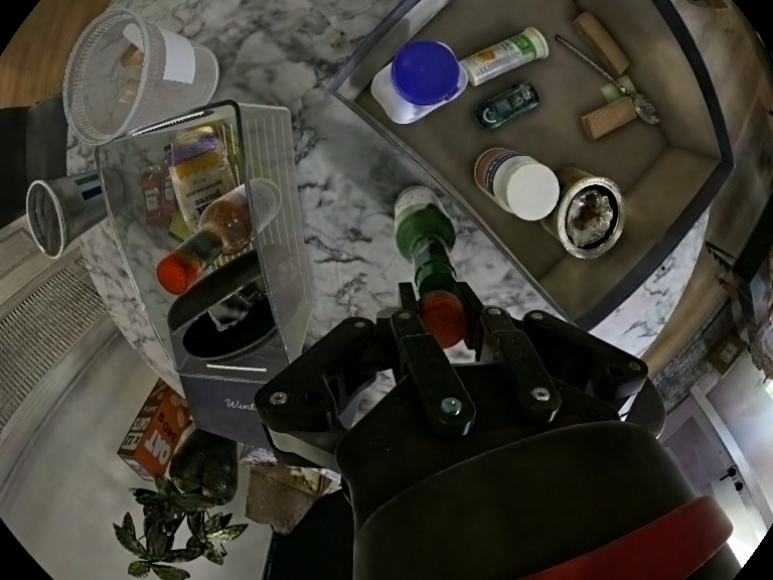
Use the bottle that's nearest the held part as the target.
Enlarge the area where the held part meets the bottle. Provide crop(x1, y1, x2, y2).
crop(380, 240, 490, 350)
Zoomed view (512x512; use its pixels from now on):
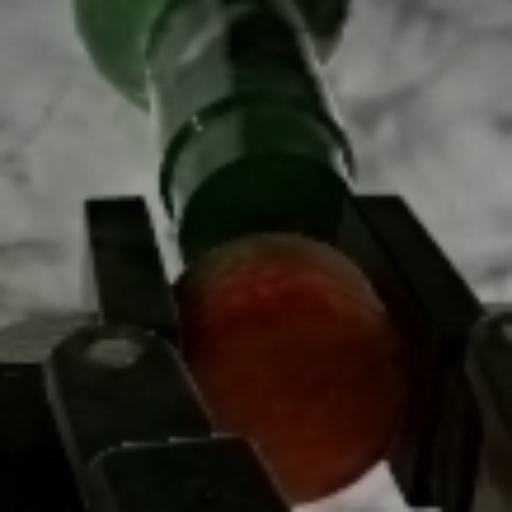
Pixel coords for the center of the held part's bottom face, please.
(265, 339)
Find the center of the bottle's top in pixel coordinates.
(271, 233)
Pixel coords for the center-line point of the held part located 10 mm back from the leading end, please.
(283, 382)
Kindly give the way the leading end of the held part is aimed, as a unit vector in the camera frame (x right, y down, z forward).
[-0.05, -0.39, 0.92]
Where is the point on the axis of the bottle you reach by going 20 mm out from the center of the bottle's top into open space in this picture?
(293, 326)
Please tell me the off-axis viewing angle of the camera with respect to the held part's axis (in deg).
30
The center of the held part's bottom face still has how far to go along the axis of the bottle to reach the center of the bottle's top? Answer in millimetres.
20.3 mm
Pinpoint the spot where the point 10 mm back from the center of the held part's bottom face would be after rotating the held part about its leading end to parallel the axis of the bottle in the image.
(276, 393)
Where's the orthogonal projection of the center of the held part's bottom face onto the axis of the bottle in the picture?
(293, 327)
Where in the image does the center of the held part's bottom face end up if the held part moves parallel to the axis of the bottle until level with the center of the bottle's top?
(245, 244)
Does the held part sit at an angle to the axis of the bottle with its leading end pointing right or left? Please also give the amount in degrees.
6 deg left
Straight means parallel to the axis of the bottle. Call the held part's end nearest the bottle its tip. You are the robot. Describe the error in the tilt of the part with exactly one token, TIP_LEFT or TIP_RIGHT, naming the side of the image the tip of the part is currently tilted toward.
TIP_LEFT
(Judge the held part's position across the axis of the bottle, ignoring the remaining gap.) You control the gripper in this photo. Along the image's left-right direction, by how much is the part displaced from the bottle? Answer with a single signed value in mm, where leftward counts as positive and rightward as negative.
+3.3 mm
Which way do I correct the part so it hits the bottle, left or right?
right
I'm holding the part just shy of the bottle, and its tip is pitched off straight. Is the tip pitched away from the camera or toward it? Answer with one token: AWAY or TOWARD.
AWAY
